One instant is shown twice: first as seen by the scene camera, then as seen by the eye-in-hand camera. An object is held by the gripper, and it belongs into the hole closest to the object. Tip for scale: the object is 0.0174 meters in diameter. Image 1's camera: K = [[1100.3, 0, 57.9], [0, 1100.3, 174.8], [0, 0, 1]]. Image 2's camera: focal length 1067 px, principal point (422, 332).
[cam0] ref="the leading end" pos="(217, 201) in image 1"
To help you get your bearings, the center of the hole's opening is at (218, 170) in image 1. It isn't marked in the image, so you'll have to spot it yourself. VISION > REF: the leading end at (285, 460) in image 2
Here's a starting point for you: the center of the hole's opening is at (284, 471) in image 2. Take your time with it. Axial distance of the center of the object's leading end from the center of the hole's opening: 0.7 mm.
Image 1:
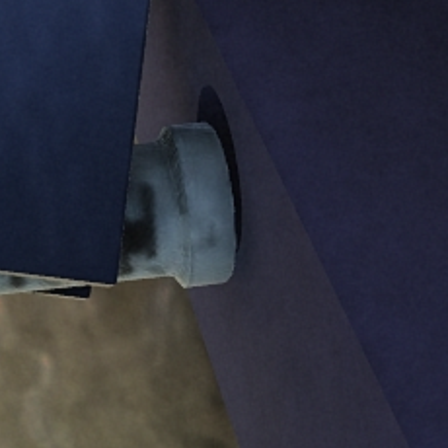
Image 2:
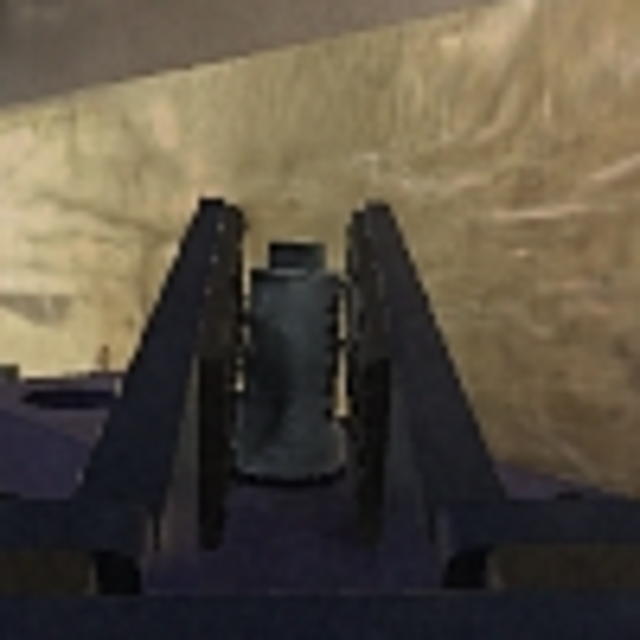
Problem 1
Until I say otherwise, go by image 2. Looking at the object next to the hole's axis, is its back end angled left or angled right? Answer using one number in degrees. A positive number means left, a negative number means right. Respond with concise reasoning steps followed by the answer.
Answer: Leading end at (285, 460)
30 mm back along its center line: (296, 265)
If it were straight, that would be at (296, 264)
The difference has a component of 0.6 px right
At about 6.79 px/mm, that's 0.6 / 6.79 = 0.1 mm
Its back end leans asin(0.1 / 30) = 0° that way
Final answer: 0
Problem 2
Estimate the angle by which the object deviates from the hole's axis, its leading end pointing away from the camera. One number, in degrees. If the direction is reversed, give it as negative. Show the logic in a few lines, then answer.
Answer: If it were straight, the object would be seen about 74° from end-on
It's seen about 73° from end-on
Its back end leans 74 - 73 = 1° closer to the camera, so its leading end points farther from the camera
Final answer: +1
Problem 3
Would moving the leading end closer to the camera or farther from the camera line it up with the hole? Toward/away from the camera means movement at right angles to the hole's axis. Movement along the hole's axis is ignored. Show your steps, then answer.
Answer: Image 2: leading end at (285, 460), hole at (284, 471)
Image 1: leading end at (217, 201), hole at (218, 170)
Let g be the gap along the axis, d the offset away from image 2's camera, and s the offset to the right in image 2
s ≈ 0.0 mm
In image 2 it looks 1.7 mm out along the axis: 0.96 g + 0.28 d = 1.7
In image 1 it looks 3.4 mm across the axis (down is positive): 0.99 d + 0.12 s = 3.4
Solving: g = 0.8 mm, d = 3.4 mm
Final answer: closer
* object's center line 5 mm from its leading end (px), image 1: (171, 207)
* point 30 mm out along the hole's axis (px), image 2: (295, 272)
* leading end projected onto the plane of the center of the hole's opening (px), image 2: (285, 465)
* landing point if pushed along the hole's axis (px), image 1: (223, 200)
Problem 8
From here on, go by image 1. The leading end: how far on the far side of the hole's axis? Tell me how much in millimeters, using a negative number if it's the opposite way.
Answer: -0.3
